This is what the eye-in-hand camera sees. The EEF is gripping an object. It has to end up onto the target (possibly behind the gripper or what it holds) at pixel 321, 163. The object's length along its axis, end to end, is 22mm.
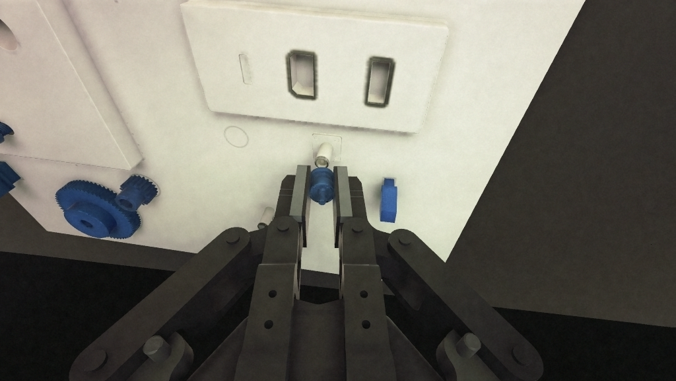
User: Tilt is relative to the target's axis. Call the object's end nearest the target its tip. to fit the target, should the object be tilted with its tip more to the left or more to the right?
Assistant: right
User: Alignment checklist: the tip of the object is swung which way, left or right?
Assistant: left
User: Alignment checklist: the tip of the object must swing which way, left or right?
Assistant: right
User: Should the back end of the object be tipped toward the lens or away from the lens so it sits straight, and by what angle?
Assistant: Away from the lens, 6°
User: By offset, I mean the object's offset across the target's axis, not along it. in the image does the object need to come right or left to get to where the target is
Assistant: left
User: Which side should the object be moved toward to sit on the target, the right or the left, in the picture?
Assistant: left
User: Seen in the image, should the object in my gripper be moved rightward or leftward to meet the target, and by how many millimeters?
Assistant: Leftward, 2.3 mm
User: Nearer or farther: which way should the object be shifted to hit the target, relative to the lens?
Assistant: Nearer
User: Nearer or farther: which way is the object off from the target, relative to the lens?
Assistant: Farther
